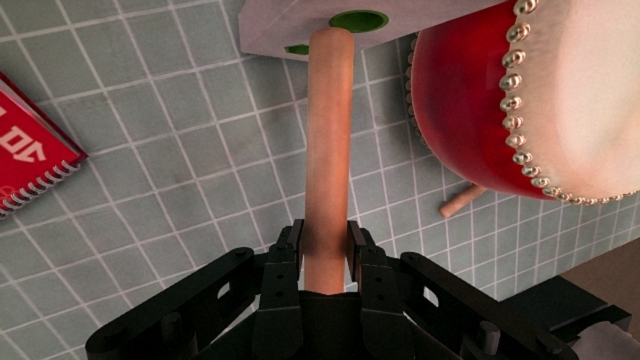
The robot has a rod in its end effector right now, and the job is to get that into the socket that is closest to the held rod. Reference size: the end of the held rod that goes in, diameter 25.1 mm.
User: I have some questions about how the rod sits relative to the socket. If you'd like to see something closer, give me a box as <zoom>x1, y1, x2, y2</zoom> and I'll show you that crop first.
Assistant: <zoom>170, 0, 430, 260</zoom>
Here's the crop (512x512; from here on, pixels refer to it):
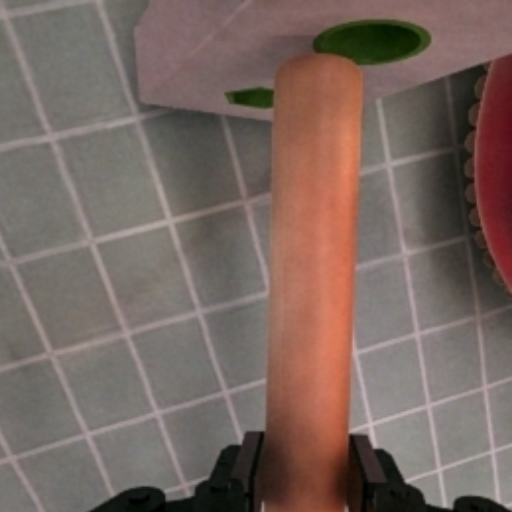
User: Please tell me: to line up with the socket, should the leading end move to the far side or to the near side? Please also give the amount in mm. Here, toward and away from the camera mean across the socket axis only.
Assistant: 2.5 mm to the far side
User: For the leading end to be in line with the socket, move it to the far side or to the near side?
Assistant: far side
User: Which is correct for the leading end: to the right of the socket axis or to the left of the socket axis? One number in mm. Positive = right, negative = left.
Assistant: -14.3
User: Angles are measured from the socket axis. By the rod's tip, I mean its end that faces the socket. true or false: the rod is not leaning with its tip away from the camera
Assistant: false
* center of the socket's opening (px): [370, 44]
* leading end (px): [318, 68]
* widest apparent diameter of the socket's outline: 99 px
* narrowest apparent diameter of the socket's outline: 38 px
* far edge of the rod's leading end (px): [320, 84]
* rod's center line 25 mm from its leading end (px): [315, 163]
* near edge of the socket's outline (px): [374, 23]
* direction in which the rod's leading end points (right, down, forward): [0.02, -0.98, -0.21]
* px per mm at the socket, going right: 3.6
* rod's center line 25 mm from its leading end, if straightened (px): [316, 164]
